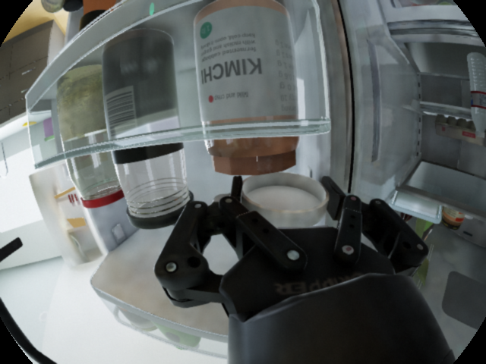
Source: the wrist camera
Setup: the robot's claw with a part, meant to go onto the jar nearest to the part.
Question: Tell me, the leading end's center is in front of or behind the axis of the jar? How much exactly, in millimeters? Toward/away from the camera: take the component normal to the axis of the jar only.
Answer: Unclear from this view: probably between 10.0 mm in front and 3.0 mm behind. A closer look or another angle would help.

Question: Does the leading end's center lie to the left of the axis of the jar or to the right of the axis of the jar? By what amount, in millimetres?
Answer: right, 23.4 mm

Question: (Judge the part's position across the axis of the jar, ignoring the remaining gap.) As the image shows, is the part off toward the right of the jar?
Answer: Yes

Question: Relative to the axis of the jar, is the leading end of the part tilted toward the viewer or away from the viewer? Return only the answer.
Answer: toward

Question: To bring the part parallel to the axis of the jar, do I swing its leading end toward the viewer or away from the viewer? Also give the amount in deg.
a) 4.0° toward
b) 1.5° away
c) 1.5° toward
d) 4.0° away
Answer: d

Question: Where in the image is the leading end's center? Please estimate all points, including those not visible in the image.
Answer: (284, 187)

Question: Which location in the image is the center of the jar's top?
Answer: (254, 162)

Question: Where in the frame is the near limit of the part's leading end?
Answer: (288, 212)

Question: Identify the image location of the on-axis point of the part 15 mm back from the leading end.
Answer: (282, 203)

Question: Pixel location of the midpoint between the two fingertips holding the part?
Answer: (281, 182)

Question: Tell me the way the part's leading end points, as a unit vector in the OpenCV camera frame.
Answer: [0.00, -0.91, -0.41]

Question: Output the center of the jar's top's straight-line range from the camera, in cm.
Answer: 15.2 cm

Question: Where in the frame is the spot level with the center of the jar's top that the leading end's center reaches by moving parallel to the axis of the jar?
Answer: (284, 161)
